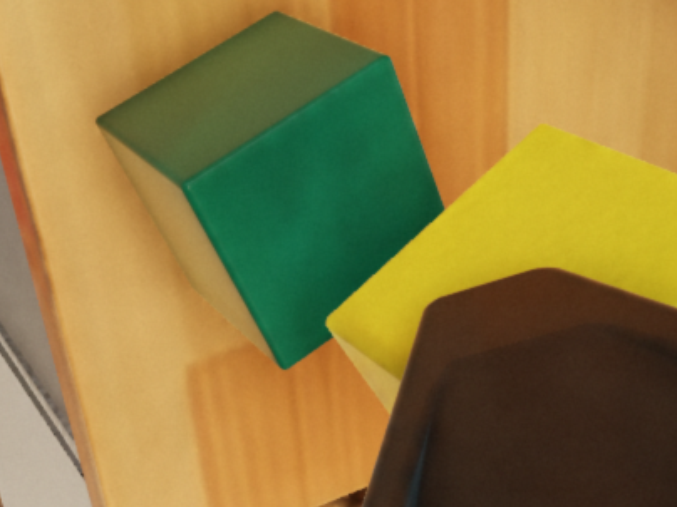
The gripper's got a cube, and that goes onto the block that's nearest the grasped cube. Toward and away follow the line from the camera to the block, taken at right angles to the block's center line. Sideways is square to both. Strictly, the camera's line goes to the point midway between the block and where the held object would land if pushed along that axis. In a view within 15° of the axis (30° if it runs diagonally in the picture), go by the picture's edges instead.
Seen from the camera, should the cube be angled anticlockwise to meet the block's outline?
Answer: No
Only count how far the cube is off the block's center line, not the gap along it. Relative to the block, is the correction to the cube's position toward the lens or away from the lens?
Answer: Toward the lens
